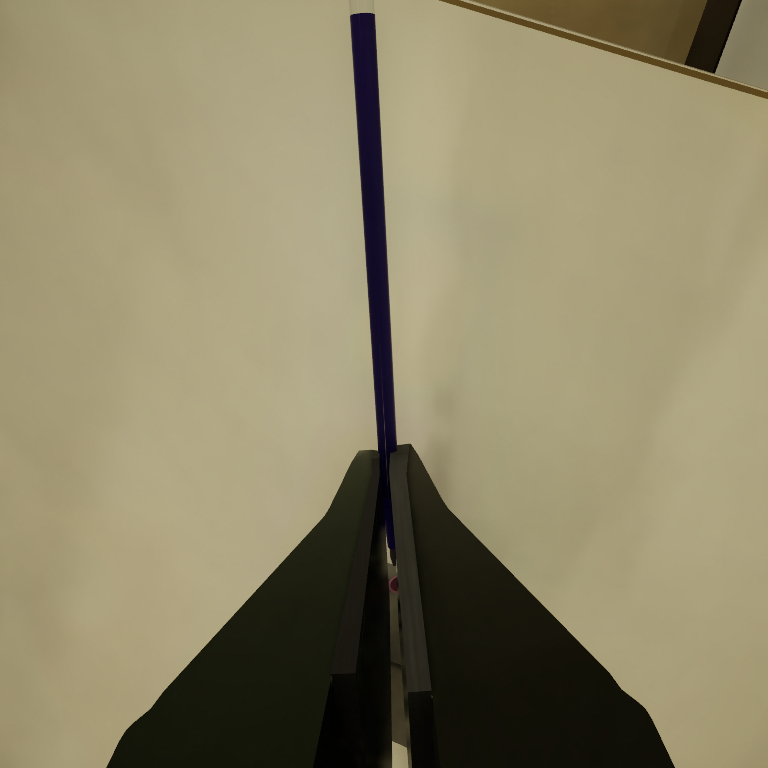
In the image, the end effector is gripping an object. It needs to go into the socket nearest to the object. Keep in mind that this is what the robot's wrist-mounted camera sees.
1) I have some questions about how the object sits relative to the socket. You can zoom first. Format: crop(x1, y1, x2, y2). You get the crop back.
crop(300, 470, 480, 650)
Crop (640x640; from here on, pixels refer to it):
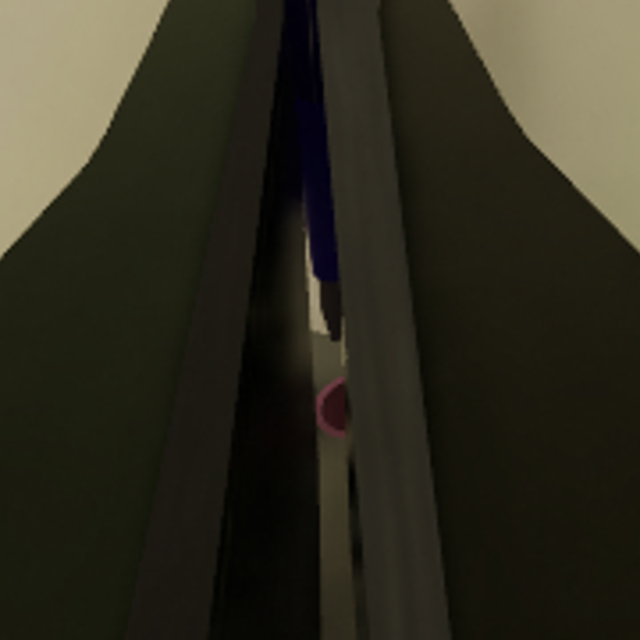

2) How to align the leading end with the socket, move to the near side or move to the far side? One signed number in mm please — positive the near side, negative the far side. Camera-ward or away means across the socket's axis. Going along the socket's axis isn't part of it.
-3

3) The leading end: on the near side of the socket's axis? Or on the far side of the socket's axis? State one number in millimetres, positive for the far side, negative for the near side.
-3

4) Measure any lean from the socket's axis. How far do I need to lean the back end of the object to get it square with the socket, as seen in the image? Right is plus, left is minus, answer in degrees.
-8°

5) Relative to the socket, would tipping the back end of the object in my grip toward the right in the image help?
No

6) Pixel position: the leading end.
[335, 338]

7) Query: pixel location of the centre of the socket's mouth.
[357, 404]

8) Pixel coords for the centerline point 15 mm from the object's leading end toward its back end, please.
[324, 144]

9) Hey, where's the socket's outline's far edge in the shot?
[351, 379]

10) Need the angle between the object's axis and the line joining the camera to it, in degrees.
50

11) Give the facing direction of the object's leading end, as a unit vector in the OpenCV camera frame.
[0.05, 0.92, 0.38]

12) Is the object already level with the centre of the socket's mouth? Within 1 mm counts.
no

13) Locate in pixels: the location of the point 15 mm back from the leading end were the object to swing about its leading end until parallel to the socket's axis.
[290, 154]

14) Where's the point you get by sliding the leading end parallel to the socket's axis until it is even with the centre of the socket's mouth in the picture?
[359, 435]
